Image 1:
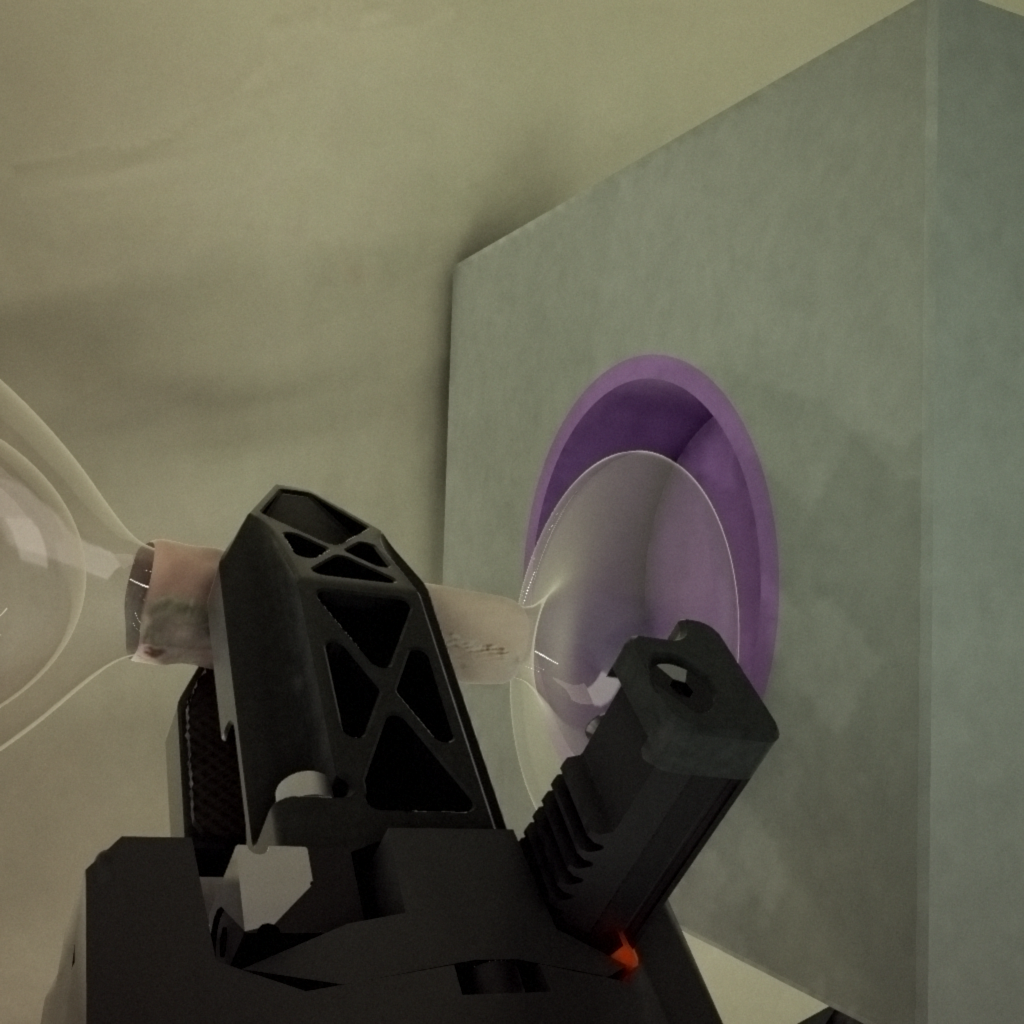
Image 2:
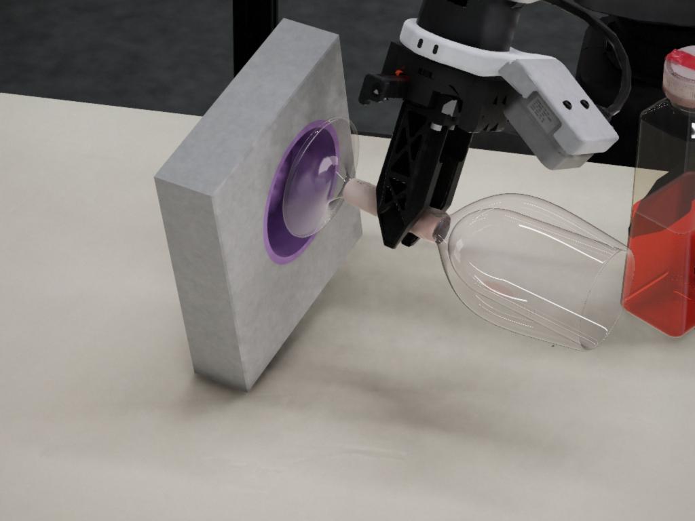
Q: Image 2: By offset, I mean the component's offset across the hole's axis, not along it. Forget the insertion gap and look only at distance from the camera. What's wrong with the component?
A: Too far from the camera.
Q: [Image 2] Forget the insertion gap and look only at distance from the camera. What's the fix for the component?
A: Move it toward the camera.
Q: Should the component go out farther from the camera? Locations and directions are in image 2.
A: No
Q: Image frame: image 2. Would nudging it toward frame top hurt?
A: Yes
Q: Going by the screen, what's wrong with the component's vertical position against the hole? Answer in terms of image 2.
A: It's high
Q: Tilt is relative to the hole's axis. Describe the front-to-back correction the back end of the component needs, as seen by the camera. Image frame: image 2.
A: Leaning away from the camera
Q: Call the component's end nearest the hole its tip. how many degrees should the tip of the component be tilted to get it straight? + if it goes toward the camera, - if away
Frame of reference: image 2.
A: +3°
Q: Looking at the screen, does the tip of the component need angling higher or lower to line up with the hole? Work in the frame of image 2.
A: Lower
